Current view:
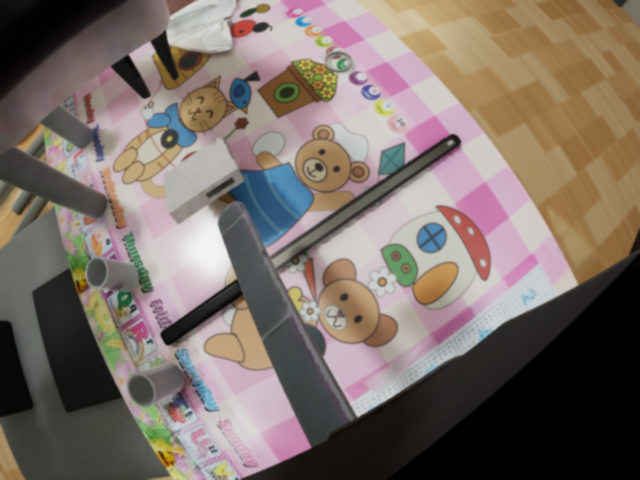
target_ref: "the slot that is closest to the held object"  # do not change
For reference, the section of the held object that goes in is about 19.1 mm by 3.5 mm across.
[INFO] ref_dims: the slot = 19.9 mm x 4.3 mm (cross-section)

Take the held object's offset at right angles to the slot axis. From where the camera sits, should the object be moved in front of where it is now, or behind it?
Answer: in front

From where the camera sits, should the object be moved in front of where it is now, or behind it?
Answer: in front

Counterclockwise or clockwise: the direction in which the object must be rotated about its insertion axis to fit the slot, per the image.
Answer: clockwise

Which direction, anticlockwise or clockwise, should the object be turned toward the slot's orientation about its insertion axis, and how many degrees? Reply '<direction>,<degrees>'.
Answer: clockwise,15

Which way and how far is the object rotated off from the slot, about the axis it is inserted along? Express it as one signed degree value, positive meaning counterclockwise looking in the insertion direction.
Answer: +15°
